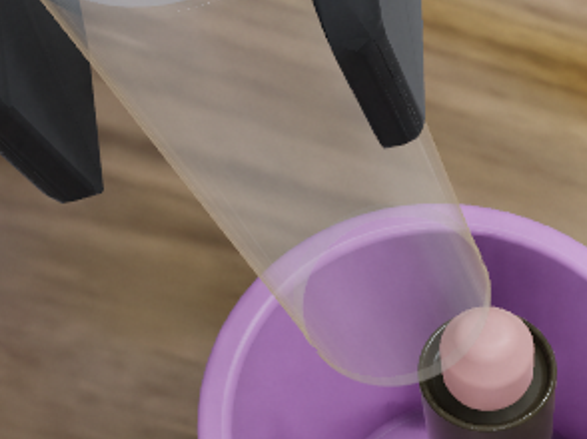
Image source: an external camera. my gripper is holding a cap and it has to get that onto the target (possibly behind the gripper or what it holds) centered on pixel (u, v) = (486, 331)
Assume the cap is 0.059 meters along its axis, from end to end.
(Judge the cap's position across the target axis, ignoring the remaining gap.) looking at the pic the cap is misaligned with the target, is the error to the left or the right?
to the left
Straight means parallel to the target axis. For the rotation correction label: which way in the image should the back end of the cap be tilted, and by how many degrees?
Right, 10°
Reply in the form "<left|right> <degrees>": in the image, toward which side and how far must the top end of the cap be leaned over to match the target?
right 10
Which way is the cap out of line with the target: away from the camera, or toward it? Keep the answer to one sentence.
It is out of line away from the camera.
